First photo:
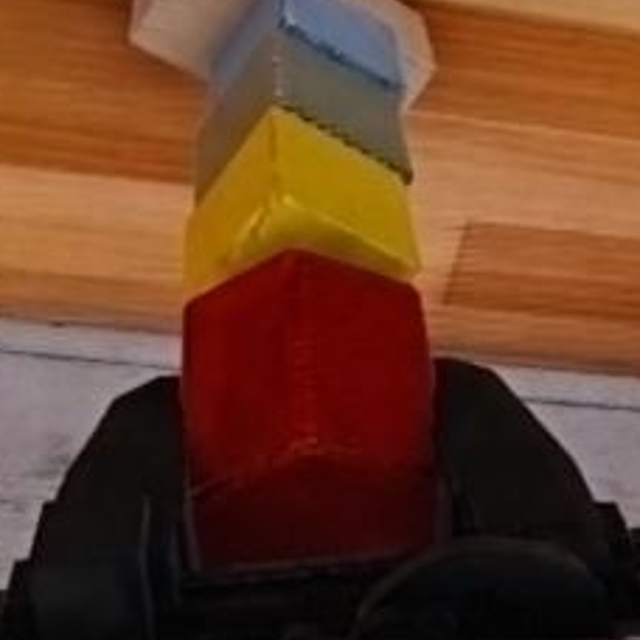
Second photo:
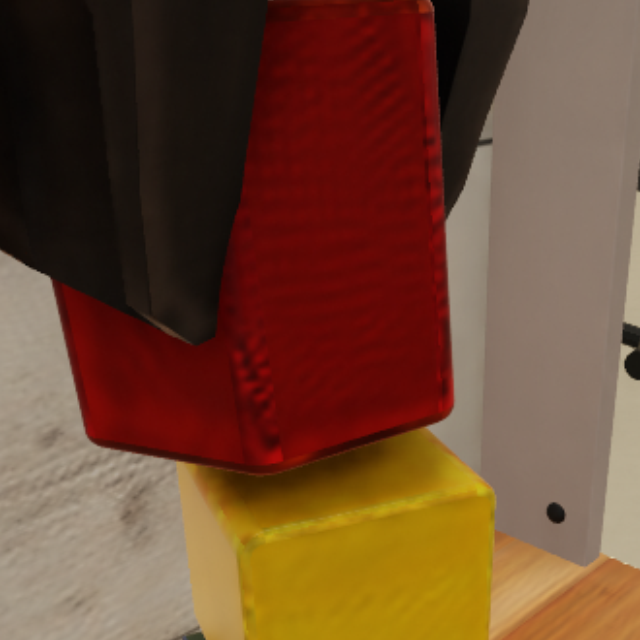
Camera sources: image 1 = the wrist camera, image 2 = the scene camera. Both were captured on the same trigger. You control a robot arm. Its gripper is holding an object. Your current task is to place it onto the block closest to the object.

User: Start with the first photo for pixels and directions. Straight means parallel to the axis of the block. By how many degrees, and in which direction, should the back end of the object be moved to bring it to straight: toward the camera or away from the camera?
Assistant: 5°, toward the camera
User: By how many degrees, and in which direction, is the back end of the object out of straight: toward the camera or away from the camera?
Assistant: 5°, away from the camera
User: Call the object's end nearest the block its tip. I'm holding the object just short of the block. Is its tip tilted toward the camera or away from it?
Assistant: Toward the camera.
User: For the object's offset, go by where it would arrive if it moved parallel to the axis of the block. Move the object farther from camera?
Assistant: No
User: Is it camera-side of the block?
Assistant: No.
